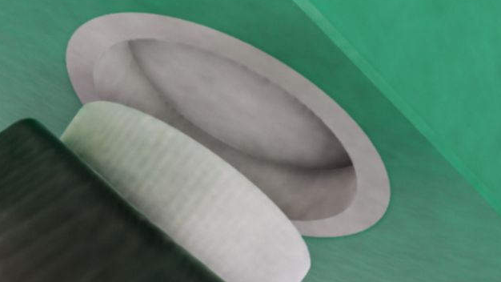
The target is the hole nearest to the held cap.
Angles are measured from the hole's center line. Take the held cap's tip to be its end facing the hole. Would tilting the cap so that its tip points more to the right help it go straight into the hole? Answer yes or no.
no

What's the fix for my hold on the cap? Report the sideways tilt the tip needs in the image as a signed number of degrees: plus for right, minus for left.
-7°

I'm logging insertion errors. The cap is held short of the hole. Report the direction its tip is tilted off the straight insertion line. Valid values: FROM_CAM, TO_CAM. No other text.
TO_CAM

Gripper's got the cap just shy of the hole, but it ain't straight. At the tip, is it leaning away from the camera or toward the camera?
Toward

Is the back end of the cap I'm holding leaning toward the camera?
No.

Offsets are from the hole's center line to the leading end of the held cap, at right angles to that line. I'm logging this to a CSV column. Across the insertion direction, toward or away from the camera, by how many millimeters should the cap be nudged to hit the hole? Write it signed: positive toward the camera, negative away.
-1

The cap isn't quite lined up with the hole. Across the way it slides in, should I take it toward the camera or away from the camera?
away

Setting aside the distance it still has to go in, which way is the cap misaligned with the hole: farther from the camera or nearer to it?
Nearer
